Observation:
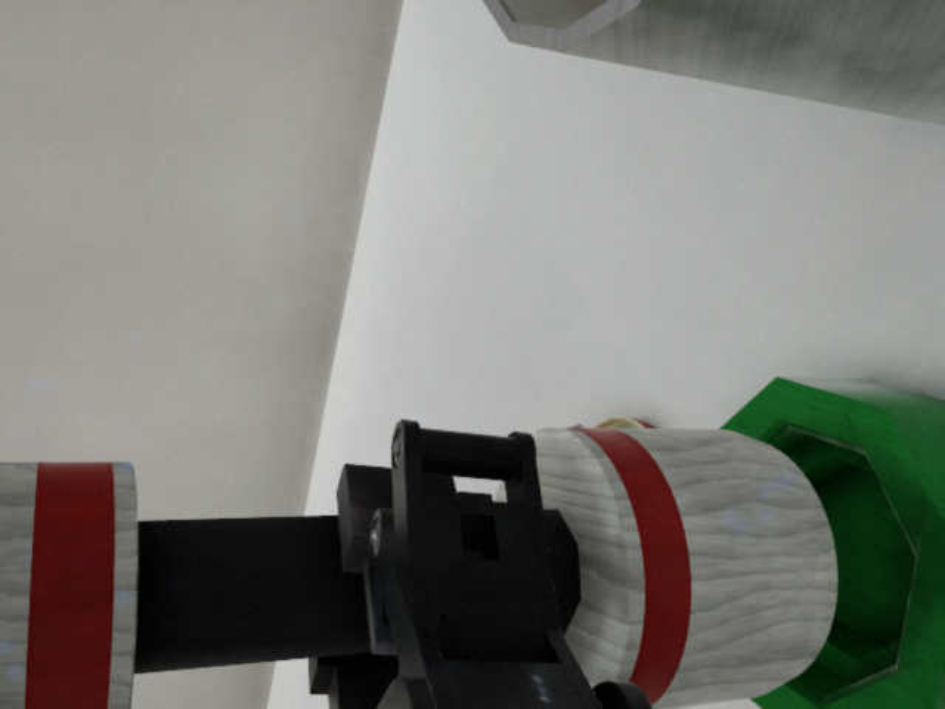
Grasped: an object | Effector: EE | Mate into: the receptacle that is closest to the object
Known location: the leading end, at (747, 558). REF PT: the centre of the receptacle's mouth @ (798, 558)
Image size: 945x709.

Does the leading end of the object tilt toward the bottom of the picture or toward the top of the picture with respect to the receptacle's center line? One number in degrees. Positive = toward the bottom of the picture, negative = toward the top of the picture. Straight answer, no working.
0.9

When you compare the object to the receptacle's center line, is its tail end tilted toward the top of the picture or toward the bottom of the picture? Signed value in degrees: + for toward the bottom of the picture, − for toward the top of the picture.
-0.9

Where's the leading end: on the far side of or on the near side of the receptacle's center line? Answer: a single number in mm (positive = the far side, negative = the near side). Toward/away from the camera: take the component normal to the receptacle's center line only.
-8

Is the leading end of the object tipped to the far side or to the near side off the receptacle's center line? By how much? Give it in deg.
near side, 0.6 degrees

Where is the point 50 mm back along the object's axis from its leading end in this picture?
(529, 571)

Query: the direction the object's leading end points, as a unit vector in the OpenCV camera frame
[0.91, 0.04, 0.41]

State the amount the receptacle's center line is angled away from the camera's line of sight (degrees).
46.6 degrees

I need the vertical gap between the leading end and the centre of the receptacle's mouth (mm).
22 mm

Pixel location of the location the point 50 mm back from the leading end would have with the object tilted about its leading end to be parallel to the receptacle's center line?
(531, 575)

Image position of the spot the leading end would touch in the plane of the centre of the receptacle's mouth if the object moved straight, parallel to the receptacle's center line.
(826, 552)
